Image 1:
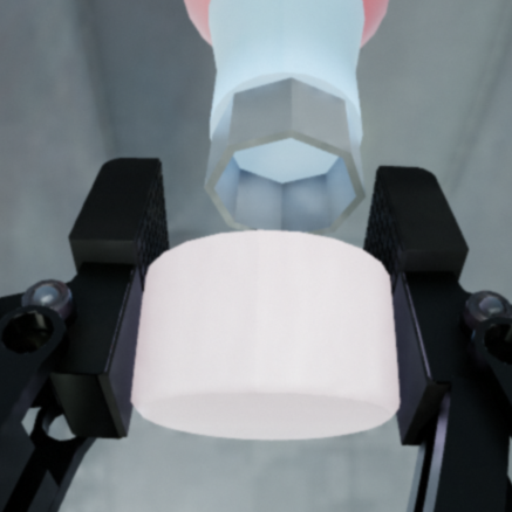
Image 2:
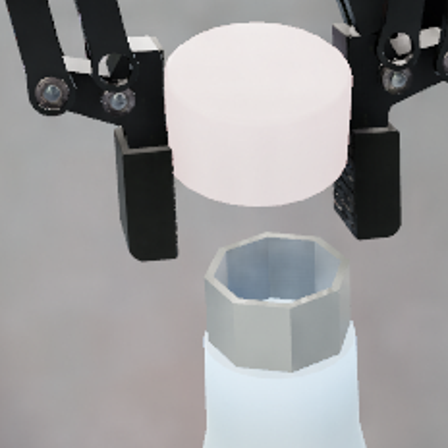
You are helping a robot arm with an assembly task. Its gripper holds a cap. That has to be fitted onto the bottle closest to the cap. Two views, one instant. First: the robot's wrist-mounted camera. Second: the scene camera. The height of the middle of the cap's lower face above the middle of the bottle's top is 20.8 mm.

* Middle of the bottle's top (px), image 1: (285, 191)
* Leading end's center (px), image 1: (267, 292)
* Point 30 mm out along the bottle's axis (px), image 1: (281, 374)
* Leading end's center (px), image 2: (256, 150)
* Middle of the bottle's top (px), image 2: (277, 268)
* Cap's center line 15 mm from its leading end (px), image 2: (258, 74)
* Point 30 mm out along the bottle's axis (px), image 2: (272, 108)
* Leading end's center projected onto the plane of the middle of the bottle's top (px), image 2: (261, 258)
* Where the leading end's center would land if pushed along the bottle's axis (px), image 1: (272, 173)
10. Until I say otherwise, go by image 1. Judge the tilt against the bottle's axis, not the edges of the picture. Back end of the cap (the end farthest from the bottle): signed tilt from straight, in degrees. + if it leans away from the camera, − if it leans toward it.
9°
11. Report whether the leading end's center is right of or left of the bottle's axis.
Left
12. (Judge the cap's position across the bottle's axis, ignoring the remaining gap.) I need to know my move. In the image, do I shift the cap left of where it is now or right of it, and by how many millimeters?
Right of it, 2 mm
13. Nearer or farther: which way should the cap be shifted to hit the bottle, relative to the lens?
Farther
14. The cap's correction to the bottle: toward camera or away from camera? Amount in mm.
Away from camera, 4 mm.
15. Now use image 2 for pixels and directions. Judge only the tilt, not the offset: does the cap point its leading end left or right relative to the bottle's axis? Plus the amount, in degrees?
Left, 3 degrees
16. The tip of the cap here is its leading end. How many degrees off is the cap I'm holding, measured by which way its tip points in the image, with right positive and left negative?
-3°
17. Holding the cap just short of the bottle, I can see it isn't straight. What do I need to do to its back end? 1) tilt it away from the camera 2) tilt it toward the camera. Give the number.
1
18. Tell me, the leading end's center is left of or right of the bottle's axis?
Left
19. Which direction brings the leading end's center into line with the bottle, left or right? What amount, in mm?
Right, 3 mm
